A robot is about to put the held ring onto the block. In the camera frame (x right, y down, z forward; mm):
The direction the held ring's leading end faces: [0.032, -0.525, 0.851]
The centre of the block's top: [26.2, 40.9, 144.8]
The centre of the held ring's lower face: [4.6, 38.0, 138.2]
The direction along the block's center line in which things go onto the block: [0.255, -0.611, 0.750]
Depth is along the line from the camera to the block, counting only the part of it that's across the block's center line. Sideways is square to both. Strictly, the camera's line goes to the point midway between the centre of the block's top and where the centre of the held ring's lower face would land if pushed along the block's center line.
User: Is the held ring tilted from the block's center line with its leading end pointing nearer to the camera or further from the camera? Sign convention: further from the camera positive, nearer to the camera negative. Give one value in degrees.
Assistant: 8

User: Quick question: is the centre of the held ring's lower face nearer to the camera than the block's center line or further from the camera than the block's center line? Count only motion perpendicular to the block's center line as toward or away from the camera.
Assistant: nearer

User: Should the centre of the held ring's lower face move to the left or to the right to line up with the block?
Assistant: right

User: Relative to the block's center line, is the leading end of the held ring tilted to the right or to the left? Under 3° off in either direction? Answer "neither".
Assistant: left
